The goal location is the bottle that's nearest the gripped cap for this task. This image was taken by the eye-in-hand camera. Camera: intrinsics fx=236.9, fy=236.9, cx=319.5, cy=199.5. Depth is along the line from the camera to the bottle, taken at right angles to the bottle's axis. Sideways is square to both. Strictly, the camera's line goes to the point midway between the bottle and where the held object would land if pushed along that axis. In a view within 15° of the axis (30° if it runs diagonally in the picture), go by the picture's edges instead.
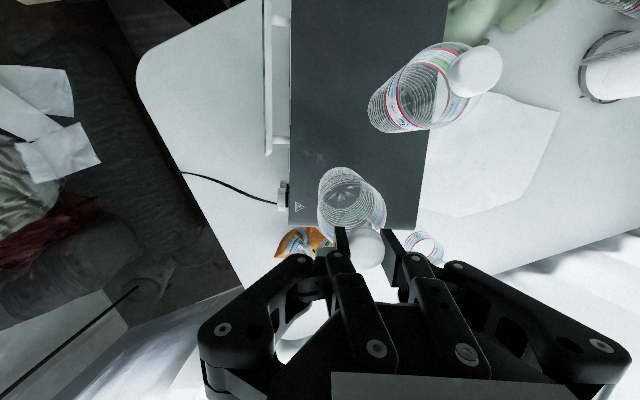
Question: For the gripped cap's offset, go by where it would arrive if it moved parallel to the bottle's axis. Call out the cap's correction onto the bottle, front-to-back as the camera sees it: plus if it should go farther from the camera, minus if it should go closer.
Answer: -3 mm
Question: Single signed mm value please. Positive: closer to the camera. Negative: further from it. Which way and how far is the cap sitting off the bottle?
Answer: -3
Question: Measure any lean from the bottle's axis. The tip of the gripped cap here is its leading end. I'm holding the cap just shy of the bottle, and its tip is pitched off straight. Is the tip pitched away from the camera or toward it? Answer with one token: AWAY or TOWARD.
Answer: TOWARD
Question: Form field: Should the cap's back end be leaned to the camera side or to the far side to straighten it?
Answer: The back end should be leaned 9° to the camera side.
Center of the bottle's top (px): [357, 228]
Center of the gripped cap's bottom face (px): [362, 244]
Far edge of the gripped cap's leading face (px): [368, 259]
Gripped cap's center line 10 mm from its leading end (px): [364, 253]
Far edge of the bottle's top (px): [363, 244]
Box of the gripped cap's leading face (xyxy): [342, 227, 382, 260]
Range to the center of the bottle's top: 18.4 cm
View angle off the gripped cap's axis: 35 degrees
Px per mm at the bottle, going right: 1.3
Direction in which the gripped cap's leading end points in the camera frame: [0.01, -0.40, 0.92]
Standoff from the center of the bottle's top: 20 mm
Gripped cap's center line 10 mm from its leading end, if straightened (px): [364, 251]
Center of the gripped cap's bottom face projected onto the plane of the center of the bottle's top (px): [358, 233]
